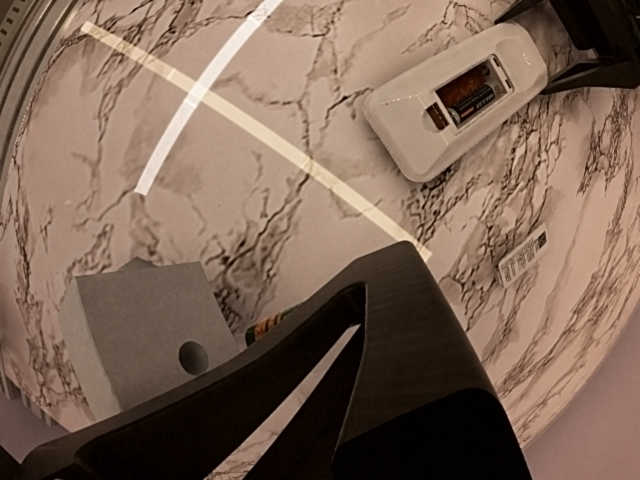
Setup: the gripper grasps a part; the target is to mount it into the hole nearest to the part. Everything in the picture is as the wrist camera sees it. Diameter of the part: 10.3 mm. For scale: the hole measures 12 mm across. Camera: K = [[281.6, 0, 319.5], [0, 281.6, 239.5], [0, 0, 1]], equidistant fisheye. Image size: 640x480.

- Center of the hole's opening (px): (194, 358)
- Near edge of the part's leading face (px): (244, 347)
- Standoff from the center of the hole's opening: 26 mm
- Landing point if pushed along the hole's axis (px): (205, 361)
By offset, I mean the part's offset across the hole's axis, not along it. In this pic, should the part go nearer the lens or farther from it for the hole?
Nearer
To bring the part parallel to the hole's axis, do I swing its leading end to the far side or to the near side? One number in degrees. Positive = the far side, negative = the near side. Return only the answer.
-1.3
